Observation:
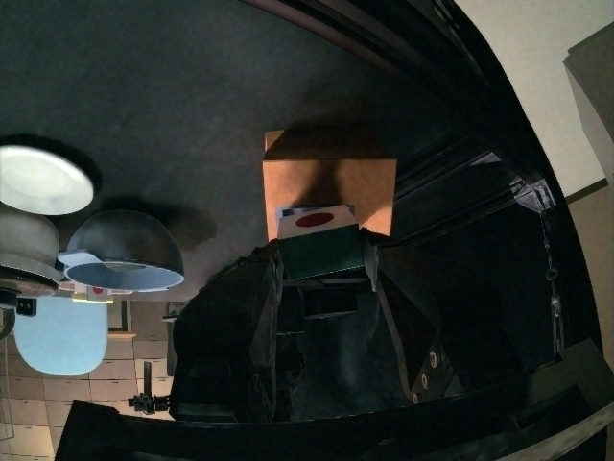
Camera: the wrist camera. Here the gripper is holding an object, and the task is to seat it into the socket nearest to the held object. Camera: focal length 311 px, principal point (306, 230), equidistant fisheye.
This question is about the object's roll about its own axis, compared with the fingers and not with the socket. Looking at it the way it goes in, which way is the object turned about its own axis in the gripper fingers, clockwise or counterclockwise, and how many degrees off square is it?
7° counterclockwise
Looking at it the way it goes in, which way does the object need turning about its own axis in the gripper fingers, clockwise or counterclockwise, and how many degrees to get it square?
7° clockwise
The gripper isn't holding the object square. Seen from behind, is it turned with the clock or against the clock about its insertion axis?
It's turned against the clock.
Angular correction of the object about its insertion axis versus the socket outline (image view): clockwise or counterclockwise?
clockwise
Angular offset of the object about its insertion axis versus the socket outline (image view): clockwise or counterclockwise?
counterclockwise
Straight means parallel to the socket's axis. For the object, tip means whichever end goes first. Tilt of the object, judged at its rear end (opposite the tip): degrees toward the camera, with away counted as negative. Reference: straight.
9°
